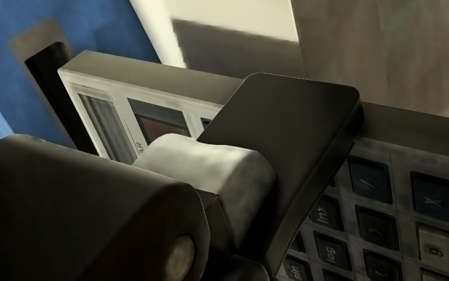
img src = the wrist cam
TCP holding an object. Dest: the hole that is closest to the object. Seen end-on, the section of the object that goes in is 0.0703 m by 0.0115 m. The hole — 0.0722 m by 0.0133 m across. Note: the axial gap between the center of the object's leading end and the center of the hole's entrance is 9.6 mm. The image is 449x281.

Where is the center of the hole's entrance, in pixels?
(100, 146)
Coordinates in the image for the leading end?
(115, 152)
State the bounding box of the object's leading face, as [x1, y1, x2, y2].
[55, 45, 162, 241]
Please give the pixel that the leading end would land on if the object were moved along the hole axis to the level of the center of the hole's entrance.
(99, 147)
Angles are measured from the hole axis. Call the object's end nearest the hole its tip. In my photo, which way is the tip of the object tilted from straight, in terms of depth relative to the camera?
Toward the camera
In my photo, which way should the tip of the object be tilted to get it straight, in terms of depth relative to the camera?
Away from the camera
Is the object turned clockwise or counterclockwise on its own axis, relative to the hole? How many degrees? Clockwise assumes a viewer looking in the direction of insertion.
counterclockwise, 2°
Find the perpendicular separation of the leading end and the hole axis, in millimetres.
0.4 mm
